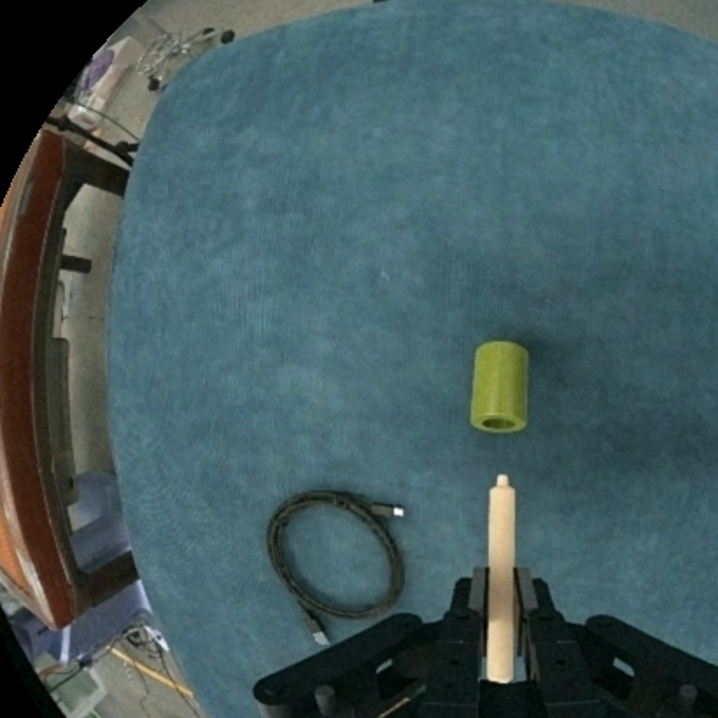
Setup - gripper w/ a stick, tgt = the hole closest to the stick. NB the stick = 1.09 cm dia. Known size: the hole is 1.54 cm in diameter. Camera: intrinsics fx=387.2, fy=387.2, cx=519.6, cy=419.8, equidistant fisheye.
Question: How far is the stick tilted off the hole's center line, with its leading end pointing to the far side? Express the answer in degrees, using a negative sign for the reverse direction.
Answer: 0
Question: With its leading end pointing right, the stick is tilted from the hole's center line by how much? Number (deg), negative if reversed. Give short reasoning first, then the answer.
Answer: Leading end at (502, 475)
50 mm back along its center line: (500, 588)
If it were straight, that would be at (498, 588)
The difference has a component of 2.0 px right
At about 2.34 px/mm, that's 2.0 / 2.34 = 0.9 mm
Its back end leans asin(0.9 / 50) = 1° that way, so its leading end points left
Answer: -1
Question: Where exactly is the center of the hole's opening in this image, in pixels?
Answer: (498, 424)
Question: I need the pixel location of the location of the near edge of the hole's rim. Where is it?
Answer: (498, 418)
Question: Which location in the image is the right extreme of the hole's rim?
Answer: (514, 424)
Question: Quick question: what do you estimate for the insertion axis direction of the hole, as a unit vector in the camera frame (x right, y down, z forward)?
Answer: [0.03, -0.95, 0.32]
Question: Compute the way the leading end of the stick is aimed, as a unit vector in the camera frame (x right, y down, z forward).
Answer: [0.01, -0.95, 0.32]
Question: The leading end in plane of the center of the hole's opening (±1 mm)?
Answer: No
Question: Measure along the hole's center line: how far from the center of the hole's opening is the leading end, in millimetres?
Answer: 25.6 mm
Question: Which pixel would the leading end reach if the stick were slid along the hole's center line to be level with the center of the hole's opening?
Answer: (505, 420)
